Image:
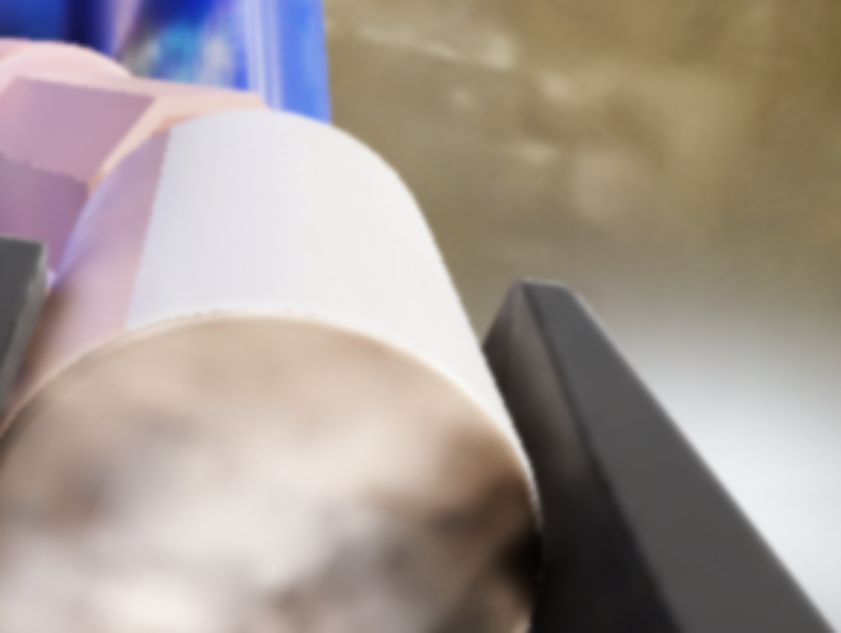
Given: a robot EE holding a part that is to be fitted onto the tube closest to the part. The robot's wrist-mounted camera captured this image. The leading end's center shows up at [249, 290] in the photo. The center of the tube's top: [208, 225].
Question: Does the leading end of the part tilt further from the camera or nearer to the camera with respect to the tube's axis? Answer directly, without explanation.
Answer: Further
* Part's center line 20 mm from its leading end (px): [250, 418]
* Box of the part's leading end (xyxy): [67, 106, 434, 452]
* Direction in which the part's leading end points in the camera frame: [0.03, -0.42, 0.90]
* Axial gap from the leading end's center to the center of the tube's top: 8.2 mm
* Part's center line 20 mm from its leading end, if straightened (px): [420, 360]
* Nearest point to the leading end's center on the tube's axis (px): [262, 243]
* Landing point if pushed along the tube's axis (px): [197, 269]
